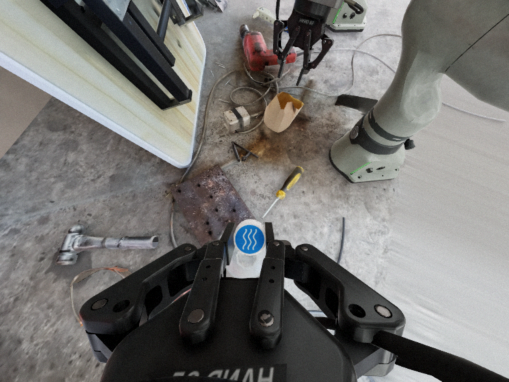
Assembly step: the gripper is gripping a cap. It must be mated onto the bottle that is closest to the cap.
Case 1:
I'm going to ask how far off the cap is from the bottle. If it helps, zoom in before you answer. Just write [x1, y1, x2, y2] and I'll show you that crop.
[190, 180, 300, 290]
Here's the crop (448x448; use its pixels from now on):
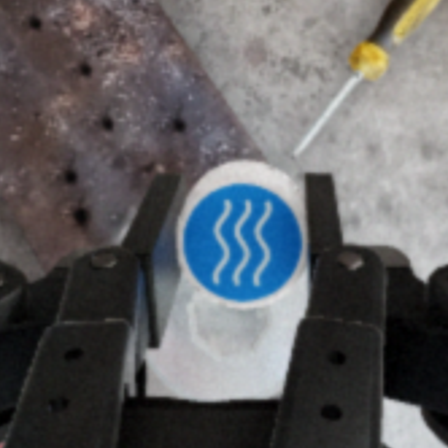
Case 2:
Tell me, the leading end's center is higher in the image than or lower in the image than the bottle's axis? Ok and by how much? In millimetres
Higher, 23 mm
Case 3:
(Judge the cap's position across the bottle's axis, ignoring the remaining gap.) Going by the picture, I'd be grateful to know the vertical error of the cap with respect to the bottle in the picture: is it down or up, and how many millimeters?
Up, 23 mm
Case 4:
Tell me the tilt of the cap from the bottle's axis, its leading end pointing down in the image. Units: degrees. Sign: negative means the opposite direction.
-19
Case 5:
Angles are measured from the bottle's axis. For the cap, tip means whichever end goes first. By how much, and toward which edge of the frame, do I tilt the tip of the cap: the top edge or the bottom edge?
19° toward the bottom edge
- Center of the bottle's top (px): (229, 315)
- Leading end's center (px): (245, 225)
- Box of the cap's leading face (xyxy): [181, 160, 310, 289]
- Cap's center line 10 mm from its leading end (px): (243, 237)
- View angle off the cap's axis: 16 deg
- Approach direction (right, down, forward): [-0.05, 0.32, 0.95]
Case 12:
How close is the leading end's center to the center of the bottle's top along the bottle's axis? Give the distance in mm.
Unclear from nearly end-on: probably 33 to 55 mm. A side view would settle it.
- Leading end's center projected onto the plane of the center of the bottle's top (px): (241, 235)
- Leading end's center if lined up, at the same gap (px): (231, 328)
